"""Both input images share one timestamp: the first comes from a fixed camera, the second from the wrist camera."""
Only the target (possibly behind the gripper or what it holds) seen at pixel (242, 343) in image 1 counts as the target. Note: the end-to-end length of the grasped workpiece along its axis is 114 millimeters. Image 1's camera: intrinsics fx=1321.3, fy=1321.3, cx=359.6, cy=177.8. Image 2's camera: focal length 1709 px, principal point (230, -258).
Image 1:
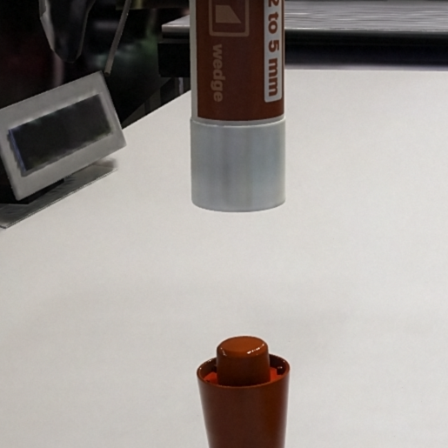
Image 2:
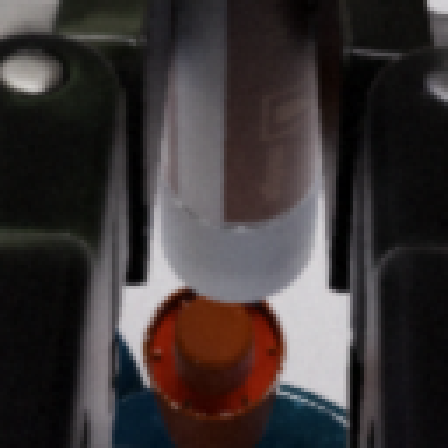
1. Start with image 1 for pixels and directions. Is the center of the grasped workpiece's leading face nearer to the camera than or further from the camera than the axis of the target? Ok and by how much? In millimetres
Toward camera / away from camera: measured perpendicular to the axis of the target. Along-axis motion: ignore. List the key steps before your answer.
Image 1: lower end at (238, 200), target at (242, 343)
Image 2: lower end at (237, 230), target at (213, 329)
Let g be the gap along the axis, d the offset away from image 1's camera, and s the offset to the right in image 1
s ≈ 0.6 mm
In image 1 it looks 27.3 mm out along the axis: 0.93 g + 0.36 d = 27.3
In image 2 it looks 3.0 mm across the axis (right is positive): -0.7 d + 0.71 s = 3.0
Solving: g = 30.8 mm, d = -3.7 mm
Final answer: Nearer, 3.7 mm

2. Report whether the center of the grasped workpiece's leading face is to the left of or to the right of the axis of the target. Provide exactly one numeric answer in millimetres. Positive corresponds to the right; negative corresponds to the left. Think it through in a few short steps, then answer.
Lower end at (238, 200), target at (242, 343)
Gap along the axis ≈ 30.7 mm
Pushed straight on, it lands at (245, 350)
Its miss has a component of 3.2 px to the right
Scale that way ≈ 5.03 px/mm
Offset = 3.2 / 5.03 = 0.6 mm
Final answer: 0.6

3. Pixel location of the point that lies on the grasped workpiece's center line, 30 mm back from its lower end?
(237, 45)

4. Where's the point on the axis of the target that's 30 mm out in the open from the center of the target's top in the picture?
(235, 199)

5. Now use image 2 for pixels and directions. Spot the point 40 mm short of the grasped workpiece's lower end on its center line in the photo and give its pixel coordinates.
(244, 25)

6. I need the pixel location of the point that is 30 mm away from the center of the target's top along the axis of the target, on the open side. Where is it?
(211, 217)

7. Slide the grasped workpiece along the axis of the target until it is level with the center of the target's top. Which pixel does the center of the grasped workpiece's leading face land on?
(237, 345)

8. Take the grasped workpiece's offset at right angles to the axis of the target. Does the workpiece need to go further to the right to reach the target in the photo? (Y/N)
N

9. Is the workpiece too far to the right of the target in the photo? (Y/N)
Y
